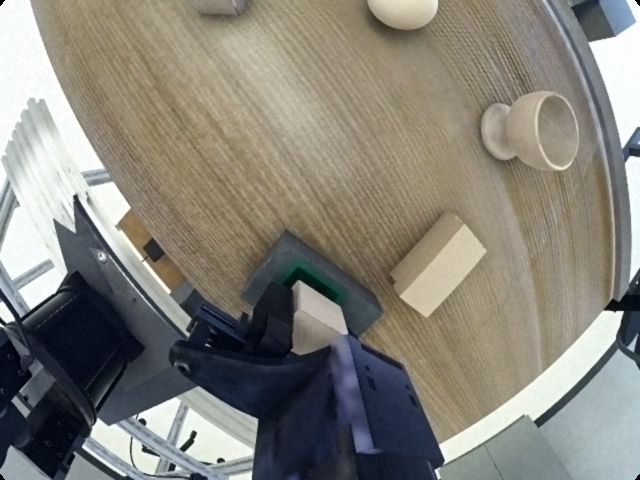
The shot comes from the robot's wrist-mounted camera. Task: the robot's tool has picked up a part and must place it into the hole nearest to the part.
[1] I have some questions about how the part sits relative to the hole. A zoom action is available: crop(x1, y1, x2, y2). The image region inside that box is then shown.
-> crop(250, 240, 380, 370)
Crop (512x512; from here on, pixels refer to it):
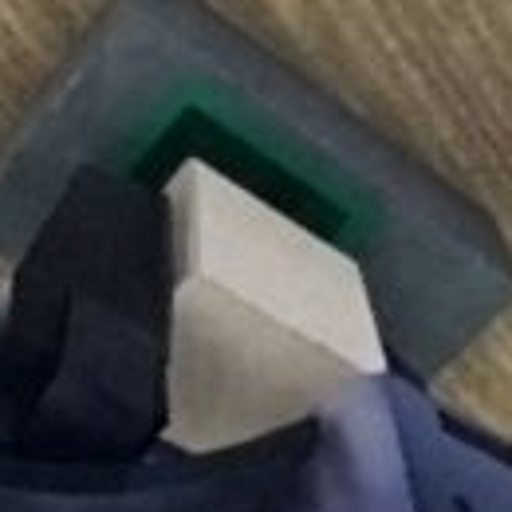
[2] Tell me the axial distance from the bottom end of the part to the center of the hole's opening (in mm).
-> 12 mm
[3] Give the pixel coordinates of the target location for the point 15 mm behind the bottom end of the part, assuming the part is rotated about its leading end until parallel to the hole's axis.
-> (217, 346)
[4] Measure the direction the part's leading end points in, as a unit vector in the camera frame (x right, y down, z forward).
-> [-0.08, -0.29, 0.95]
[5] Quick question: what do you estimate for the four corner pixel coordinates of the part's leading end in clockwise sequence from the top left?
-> (190, 153), (361, 264), (238, 397), (71, 301)
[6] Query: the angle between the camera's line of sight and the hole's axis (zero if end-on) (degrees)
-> 30 degrees
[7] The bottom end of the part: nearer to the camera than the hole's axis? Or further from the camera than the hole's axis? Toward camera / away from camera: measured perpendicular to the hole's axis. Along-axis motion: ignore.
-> further
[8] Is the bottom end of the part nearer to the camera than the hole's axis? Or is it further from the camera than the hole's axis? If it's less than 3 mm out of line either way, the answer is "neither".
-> neither
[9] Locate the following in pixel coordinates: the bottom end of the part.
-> (215, 284)
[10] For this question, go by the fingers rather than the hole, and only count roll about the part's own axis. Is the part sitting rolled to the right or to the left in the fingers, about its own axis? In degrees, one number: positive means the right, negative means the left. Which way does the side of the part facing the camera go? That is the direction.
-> 0
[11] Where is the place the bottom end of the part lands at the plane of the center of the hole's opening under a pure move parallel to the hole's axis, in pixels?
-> (214, 241)
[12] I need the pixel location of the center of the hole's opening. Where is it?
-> (210, 232)
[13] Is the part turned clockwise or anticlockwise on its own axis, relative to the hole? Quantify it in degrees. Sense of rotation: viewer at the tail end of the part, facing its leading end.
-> anticlockwise, 1 degree
